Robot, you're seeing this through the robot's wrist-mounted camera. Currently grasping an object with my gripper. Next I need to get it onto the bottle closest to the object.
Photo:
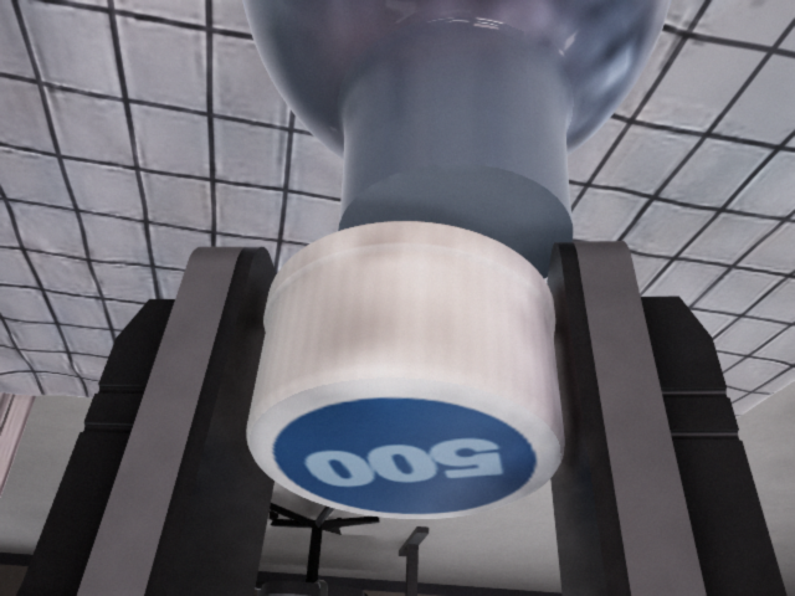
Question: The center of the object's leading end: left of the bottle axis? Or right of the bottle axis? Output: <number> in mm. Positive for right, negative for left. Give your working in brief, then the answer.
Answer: Leading end at (410, 320), bottle at (454, 243)
Gap along the axis ≈ 6.3 mm
Pushed straight on, it lands at (411, 272)
Its miss has a component of 41.7 px left
Scale that way ≈ 9.0 px/mm
Offset = 41.7 / 9.0 = 4.6 mm
=> -4.6
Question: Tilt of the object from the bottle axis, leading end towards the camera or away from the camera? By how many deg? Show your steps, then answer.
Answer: Leading end at (410, 320)
10 mm back along its center line: (406, 399)
If it were straight, that would be at (407, 404)
The difference has a component of 4.6 px towards the camera
At about 3.93 px/mm, that's 4.6 / 3.93 = 1.2 mm
Its rear end leans asin(1.2 / 10) = 7° that way, so its leading end points away from the camera
=> 7° away
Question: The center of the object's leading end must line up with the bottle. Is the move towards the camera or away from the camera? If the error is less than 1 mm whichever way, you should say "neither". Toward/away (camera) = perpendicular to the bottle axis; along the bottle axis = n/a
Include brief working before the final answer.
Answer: Leading end at (410, 320), bottle at (454, 243)
Gap along the axis ≈ 6.3 mm
Pushed straight on, it lands at (411, 272)
Its miss has a component of 29.5 px away from the camera
Scale that way ≈ 5.16 px/mm
Offset = 29.5 / 5.16 = 5.7 mm
=> Towards
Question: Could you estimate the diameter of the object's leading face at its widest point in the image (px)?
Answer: 286
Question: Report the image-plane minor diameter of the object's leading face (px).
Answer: 173
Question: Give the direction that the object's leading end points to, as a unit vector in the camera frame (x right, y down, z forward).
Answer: [0.05, -0.78, 0.62]
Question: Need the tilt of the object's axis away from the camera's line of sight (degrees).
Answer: 53
